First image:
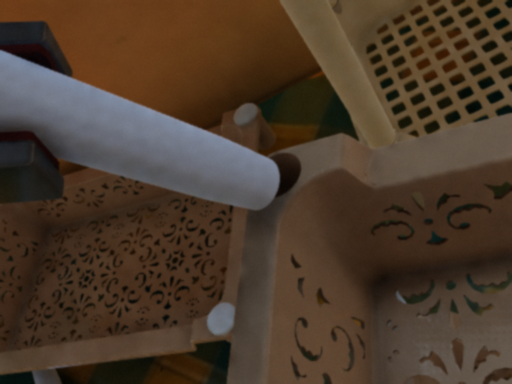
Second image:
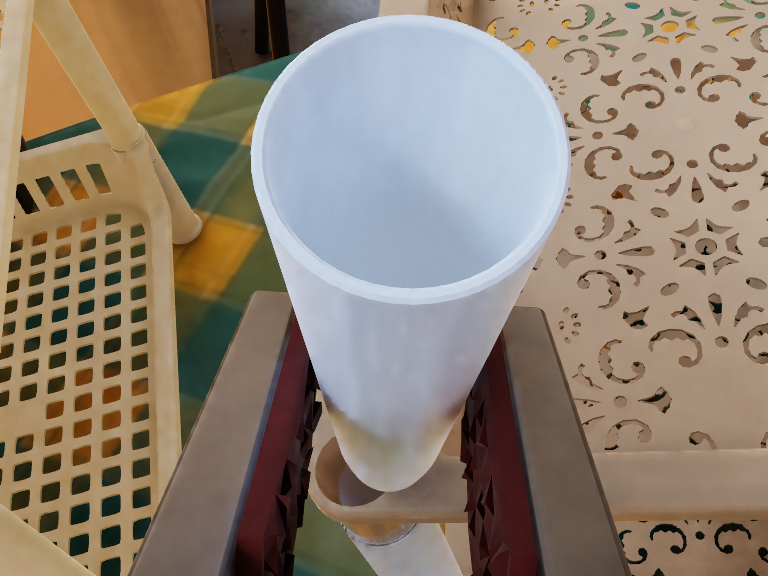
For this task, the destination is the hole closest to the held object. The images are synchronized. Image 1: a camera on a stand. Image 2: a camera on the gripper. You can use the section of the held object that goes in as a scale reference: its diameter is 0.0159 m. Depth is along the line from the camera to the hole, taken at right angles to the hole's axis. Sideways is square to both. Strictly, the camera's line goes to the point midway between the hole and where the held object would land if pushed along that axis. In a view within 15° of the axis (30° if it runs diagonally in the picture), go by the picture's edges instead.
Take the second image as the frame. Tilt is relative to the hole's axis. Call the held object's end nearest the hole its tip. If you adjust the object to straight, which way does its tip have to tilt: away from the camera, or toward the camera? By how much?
Toward the camera, 22 degrees
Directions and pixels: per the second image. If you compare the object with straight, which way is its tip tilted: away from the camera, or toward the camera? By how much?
Away from the camera, 22 degrees
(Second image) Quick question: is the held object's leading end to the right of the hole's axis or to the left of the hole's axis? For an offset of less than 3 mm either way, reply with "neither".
right
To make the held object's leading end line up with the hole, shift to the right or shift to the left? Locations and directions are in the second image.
left
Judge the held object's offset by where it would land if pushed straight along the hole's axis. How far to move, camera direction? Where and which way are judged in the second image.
4 mm away from the camera.
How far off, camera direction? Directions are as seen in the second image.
4 mm too close to the camera.
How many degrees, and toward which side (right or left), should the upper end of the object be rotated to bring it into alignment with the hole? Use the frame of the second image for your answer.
3° to the left
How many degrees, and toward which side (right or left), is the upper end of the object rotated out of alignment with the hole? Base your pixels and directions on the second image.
3° to the right
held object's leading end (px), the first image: (261, 184)
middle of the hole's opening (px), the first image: (276, 175)
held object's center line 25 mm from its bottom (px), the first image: (190, 160)
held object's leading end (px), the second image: (388, 449)
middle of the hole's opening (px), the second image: (356, 465)
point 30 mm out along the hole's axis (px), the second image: (312, 389)
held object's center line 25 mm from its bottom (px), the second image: (390, 427)
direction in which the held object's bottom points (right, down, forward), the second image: [-0.01, 0.31, 0.95]
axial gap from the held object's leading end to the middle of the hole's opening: 7 mm
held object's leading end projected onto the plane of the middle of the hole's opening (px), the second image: (397, 466)
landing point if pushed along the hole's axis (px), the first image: (273, 198)
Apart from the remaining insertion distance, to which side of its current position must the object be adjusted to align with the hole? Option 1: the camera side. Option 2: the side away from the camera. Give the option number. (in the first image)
2
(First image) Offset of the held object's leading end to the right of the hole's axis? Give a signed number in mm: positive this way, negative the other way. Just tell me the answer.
-5
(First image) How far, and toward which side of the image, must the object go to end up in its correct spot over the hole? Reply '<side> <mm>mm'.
right 5mm
